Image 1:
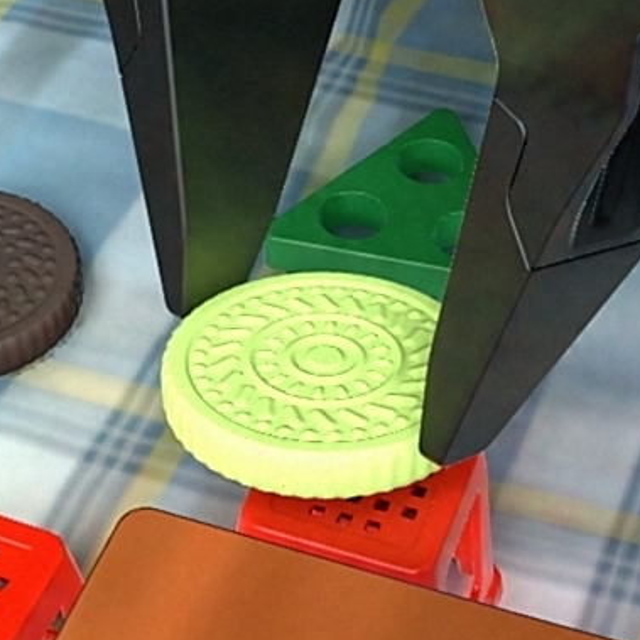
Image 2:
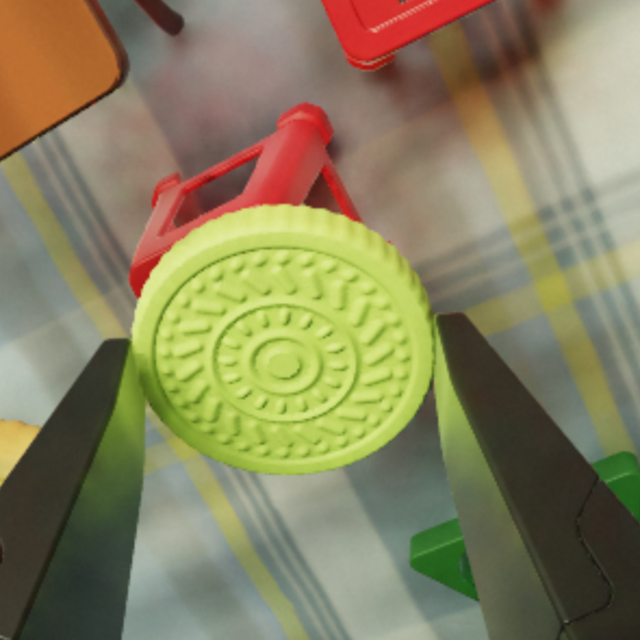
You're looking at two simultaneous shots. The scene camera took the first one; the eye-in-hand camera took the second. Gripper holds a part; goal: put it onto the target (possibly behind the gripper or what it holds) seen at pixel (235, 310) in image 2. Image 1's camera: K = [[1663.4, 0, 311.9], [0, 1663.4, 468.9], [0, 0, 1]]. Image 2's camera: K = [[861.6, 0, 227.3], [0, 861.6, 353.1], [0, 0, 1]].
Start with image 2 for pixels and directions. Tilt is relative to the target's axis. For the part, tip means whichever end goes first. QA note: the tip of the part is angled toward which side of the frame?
Left
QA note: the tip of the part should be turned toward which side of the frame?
Right
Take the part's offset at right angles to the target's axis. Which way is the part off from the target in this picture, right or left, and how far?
Right, 8.5 mm
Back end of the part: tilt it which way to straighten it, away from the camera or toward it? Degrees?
Toward the camera, 5°
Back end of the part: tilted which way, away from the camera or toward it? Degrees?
Away from the camera, 5°
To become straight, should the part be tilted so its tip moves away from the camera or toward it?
It should be tilted so its tip moves away from the camera.
